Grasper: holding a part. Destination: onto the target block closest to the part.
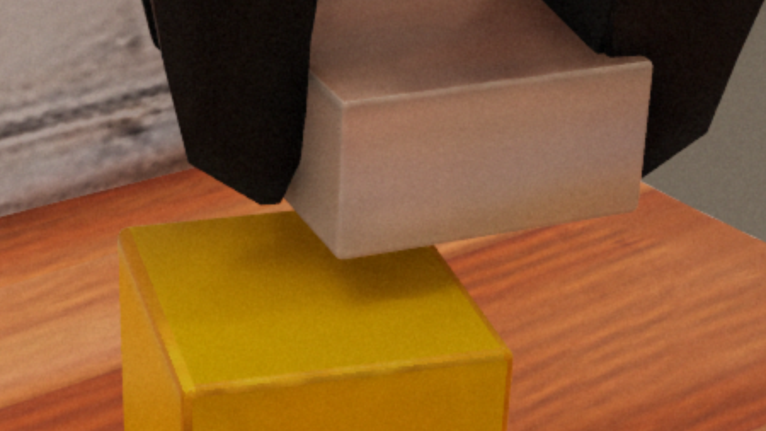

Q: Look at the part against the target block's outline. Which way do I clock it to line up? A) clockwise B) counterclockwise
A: A

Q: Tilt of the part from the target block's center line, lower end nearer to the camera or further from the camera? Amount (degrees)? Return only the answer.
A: 1° nearer

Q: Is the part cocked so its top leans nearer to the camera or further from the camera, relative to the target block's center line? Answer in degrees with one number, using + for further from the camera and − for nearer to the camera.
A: 1

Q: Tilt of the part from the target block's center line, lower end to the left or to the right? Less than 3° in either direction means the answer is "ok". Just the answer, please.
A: ok

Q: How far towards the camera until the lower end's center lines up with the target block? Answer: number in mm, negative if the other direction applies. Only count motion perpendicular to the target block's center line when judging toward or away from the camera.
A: 14.8

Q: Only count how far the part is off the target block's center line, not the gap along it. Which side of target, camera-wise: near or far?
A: Far.

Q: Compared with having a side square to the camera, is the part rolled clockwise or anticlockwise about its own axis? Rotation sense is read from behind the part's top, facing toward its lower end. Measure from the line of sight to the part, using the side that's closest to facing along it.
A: Anticlockwise

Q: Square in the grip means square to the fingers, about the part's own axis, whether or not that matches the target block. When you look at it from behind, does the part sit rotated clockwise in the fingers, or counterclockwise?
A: counterclockwise

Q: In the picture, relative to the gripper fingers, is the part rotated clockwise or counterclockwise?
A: It's rotated counterclockwise.

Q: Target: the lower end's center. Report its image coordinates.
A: (419, 170)

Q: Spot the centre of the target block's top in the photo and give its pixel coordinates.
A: (304, 284)

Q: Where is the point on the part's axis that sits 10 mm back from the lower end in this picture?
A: (424, 70)

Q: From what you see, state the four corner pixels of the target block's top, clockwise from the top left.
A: (114, 224), (405, 195), (518, 351), (181, 392)

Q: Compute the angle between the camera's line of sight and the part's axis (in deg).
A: 66

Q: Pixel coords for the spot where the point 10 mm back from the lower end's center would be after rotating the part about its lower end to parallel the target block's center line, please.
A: (424, 71)

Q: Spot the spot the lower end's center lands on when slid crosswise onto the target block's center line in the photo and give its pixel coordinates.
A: (305, 238)

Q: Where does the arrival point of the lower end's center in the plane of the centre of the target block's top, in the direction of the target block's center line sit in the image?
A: (416, 213)
